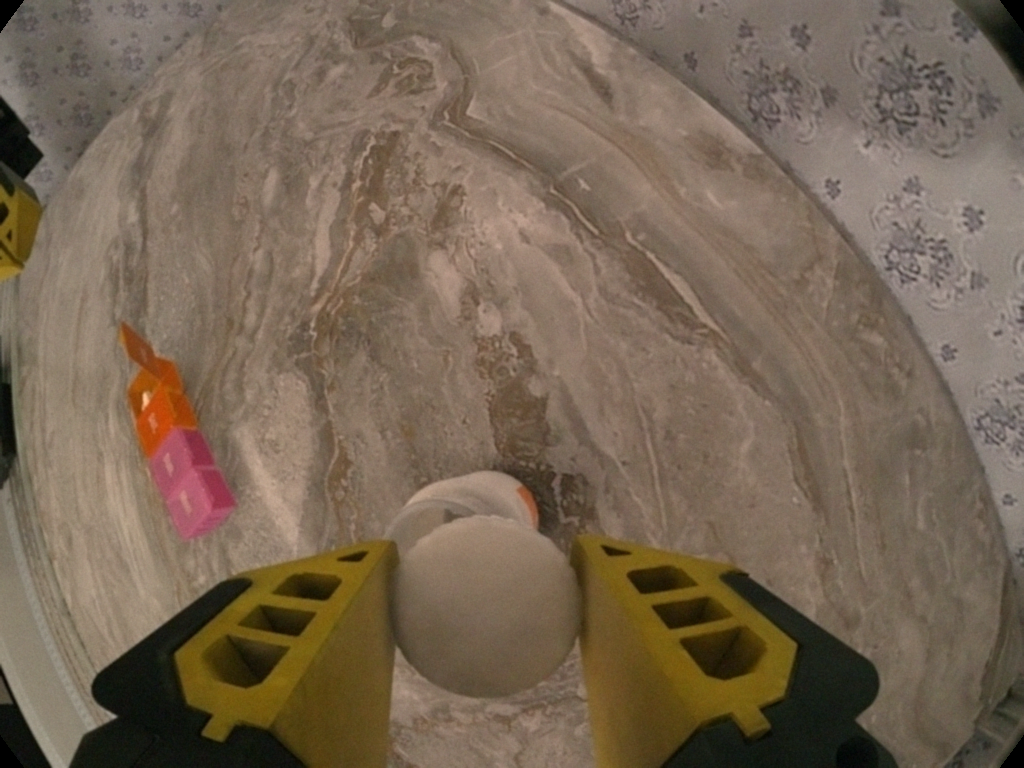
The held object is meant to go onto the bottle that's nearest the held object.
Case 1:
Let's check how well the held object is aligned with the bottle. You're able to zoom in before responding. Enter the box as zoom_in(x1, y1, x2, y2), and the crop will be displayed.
zoom_in(310, 370, 680, 740)
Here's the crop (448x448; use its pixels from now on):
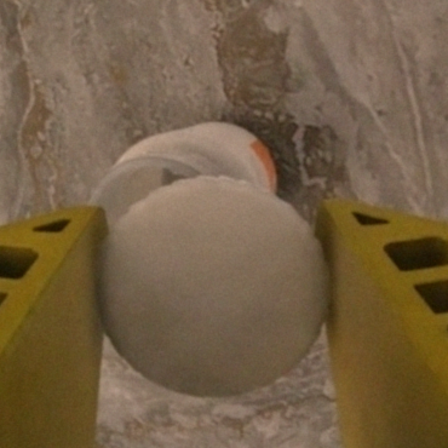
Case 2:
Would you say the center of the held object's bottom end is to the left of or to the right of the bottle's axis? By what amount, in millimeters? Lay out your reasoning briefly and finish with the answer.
Leading end at (212, 277), bottle at (156, 233)
Gap along the axis ≈ 12.1 mm
Pushed straight on, it lands at (222, 259)
Its miss has a component of 66.6 px to the right
Scale that way ≈ 4.42 px/mm
Offset = 66.6 / 4.42 = 15.1 mm
Answer: 15.1 mm right
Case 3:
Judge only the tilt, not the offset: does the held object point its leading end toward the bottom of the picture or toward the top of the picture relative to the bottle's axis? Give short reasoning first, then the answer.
Leading end at (212, 277)
10 mm back along its center line: (212, 288)
If it were straight, that would be at (202, 295)
The difference has a component of 7.4 px toward the top of the picture
At about 4.97 px/mm, that's 7.4 / 4.97 = 1.5 mm
Its tail end leans asin(1.5 / 10) = 9° that way, so its leading end points toward the bottom of the picture
Answer: Down
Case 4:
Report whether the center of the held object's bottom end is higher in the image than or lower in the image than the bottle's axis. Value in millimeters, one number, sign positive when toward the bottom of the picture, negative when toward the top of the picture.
5.1
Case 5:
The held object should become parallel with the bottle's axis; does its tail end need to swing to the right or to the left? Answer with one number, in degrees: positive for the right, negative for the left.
-10
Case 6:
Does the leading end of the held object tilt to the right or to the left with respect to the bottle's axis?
Left
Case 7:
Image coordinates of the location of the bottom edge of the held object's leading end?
(213, 371)
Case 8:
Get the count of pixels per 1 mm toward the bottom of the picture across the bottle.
4.2
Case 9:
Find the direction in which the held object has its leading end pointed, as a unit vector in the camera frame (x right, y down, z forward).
[-0.05, 0.30, 0.95]
